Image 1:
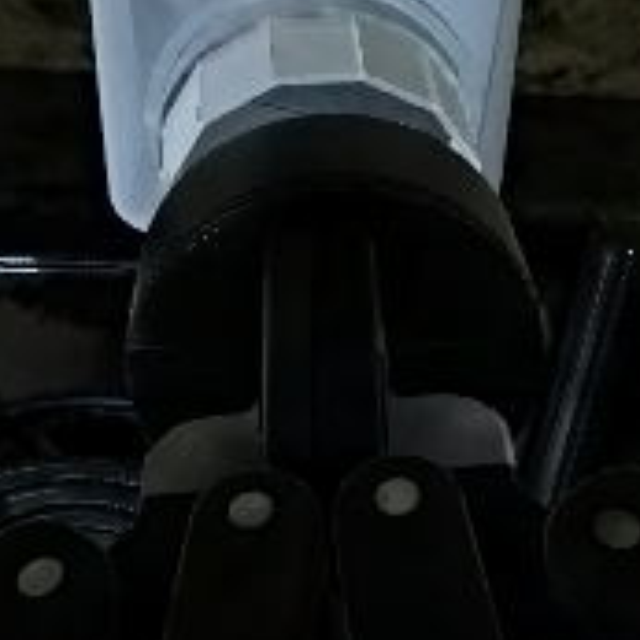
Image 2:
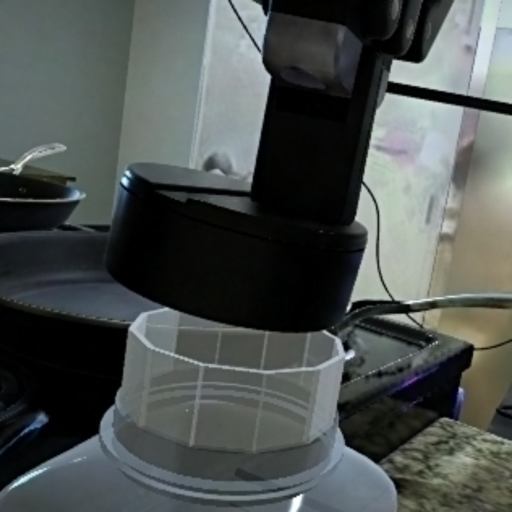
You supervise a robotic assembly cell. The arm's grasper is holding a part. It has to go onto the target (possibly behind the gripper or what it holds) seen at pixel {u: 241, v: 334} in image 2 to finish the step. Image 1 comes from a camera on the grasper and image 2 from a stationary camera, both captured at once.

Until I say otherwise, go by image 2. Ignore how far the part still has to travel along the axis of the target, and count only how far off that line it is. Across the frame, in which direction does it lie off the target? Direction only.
left
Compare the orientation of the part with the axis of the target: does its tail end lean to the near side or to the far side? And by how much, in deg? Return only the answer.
near side, 3°
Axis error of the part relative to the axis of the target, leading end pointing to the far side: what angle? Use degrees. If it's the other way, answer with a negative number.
3
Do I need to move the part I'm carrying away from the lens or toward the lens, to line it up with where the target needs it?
I need to move it toward the lens.
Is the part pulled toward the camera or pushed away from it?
pushed
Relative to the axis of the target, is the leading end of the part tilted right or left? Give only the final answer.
left
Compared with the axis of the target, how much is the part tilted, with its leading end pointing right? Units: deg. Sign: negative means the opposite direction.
-6
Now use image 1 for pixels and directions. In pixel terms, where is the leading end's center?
(329, 279)
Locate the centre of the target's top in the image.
(322, 209)
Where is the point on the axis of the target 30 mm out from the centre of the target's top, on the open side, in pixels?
(337, 350)
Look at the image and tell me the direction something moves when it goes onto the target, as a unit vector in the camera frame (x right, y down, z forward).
[-0.06, -0.52, 0.85]
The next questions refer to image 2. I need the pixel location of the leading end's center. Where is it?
(229, 286)
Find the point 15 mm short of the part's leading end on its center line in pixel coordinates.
(245, 224)
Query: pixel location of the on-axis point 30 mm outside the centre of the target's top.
(260, 206)
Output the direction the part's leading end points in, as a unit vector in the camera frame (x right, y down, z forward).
[-0.28, 0.94, 0.18]
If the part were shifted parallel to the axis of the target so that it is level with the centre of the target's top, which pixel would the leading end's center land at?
(223, 328)
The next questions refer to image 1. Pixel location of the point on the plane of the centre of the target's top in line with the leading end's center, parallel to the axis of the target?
(324, 235)
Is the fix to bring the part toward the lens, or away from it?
Toward the lens, 5.0 mm.
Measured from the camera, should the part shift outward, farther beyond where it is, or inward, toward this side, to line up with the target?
Inward
